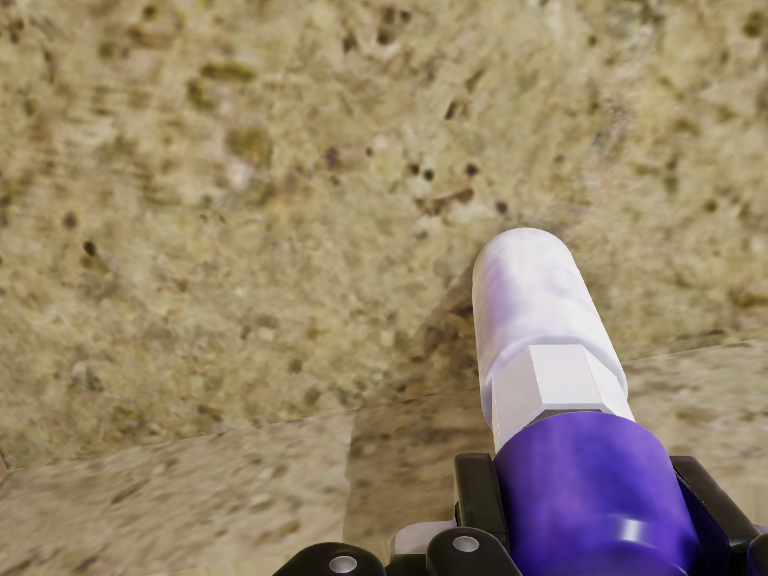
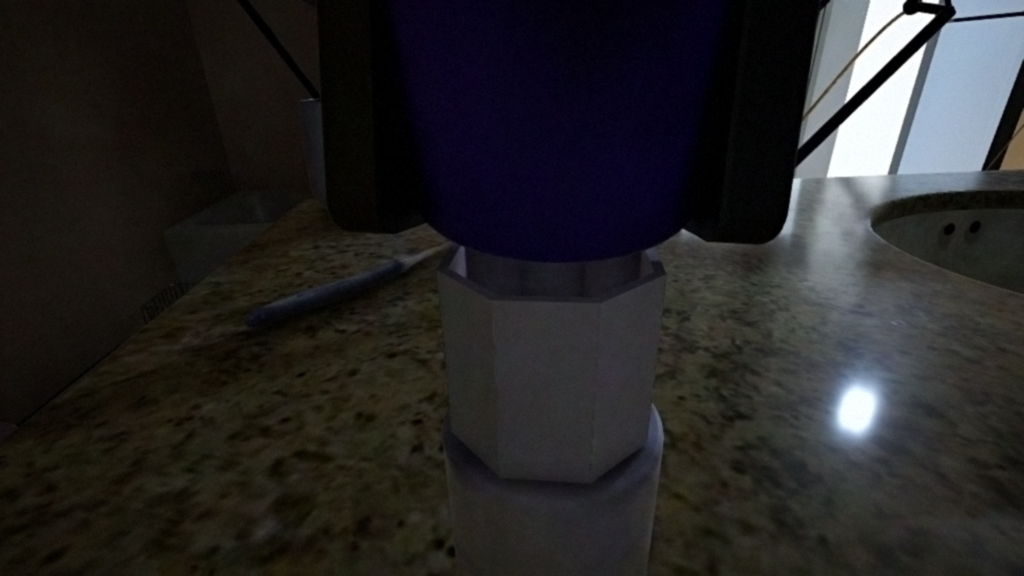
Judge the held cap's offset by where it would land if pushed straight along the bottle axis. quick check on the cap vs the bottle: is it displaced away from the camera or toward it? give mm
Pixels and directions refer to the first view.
toward the camera, 1.8 mm

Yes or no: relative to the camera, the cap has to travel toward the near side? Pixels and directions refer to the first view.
No

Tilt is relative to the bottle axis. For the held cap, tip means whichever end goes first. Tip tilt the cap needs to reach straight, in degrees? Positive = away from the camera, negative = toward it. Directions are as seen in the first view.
+10.3°

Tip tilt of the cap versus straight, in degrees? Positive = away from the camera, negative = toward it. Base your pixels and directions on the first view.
-10.3°

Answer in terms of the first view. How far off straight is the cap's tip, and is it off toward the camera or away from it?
10.3°, toward the camera
